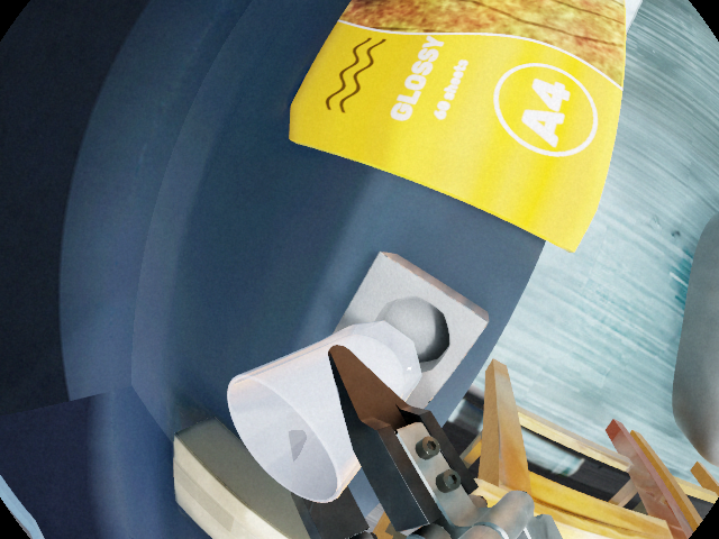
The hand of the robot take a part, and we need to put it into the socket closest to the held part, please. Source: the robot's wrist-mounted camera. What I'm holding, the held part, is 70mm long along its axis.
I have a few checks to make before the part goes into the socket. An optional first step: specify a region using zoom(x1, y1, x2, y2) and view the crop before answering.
zoom(270, 200, 550, 480)
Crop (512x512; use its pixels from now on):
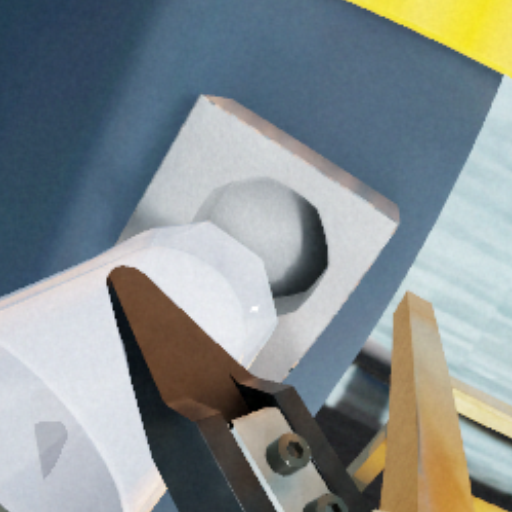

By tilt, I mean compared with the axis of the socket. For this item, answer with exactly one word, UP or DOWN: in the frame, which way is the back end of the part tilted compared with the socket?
DOWN

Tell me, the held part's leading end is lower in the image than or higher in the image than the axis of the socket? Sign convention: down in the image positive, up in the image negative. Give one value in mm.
+5.1

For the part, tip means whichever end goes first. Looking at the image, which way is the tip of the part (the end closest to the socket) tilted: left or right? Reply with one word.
right

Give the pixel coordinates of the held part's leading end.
(205, 292)

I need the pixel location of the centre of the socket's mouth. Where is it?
(255, 250)

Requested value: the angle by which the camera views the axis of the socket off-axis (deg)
19°

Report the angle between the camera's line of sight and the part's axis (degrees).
40°

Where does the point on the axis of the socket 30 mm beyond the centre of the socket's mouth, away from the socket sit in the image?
(227, 275)

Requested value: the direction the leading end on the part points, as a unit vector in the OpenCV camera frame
[0.54, -0.18, 0.82]

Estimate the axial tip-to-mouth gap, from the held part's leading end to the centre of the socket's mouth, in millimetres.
30.1 mm

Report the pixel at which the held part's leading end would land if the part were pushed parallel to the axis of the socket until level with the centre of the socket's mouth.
(237, 264)

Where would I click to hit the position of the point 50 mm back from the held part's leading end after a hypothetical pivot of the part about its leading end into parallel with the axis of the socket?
(114, 367)
